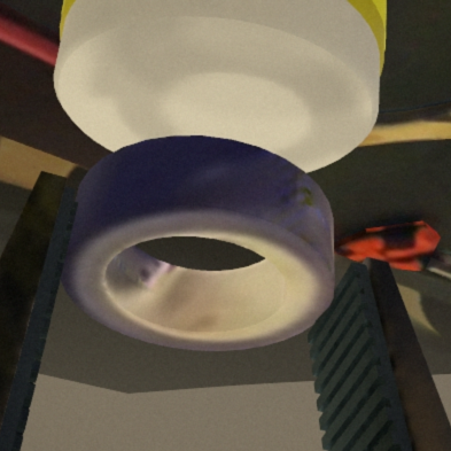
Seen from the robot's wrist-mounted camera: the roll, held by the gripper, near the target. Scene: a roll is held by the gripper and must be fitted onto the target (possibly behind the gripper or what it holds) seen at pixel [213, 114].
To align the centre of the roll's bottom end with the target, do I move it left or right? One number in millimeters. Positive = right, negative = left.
-1
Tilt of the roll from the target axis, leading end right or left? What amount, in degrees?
Left, 1°
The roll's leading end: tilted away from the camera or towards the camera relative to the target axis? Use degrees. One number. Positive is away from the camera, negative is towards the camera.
+15
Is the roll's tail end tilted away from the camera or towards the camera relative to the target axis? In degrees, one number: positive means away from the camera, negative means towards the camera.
-15
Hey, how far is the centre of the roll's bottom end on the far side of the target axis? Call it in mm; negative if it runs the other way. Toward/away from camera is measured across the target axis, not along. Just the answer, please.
-6
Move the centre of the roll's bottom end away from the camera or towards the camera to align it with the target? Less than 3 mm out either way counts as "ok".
Away
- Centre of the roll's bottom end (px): [202, 222]
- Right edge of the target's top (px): [371, 133]
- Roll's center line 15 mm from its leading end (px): [196, 282]
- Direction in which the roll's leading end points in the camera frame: [0.09, -0.80, 0.59]
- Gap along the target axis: 30 mm
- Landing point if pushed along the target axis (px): [216, 101]
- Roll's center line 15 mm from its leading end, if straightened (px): [194, 290]
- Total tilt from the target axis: 15°
